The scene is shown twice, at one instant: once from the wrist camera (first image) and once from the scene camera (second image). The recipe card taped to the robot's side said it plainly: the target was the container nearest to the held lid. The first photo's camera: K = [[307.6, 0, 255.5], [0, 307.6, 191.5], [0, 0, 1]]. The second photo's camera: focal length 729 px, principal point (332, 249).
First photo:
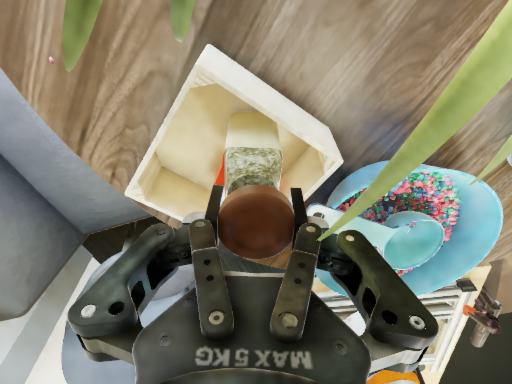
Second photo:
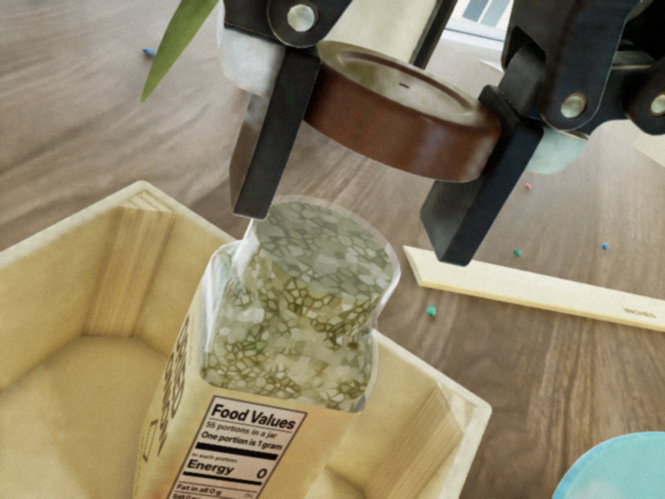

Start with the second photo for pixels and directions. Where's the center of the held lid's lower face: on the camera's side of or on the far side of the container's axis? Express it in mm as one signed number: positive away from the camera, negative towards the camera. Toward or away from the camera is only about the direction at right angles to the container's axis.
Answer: 6.1

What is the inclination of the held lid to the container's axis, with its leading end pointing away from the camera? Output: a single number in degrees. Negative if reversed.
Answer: -7

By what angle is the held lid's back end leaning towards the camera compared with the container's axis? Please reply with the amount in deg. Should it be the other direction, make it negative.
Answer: -7

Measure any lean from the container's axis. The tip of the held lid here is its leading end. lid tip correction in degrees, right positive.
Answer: -3

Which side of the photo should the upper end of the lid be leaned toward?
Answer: The right.

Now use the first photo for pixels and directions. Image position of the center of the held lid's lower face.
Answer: (256, 217)

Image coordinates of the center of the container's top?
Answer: (252, 196)

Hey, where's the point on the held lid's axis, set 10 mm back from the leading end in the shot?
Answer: (256, 227)

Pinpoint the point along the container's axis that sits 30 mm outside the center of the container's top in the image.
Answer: (252, 227)

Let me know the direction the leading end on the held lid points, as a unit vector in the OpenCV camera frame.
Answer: [0.00, -0.48, 0.88]

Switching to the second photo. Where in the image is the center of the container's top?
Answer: (328, 243)

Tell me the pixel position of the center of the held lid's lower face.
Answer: (383, 131)

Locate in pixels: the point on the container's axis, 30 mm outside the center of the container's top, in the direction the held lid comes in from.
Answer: (384, 134)

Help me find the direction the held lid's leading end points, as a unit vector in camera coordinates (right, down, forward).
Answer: [-0.36, 0.83, 0.43]

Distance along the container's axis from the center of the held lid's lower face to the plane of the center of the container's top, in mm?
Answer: 27.8 mm

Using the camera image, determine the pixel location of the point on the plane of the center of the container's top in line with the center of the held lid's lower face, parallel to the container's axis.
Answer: (334, 230)

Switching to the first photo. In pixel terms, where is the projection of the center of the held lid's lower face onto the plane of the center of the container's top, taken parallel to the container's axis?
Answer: (256, 190)
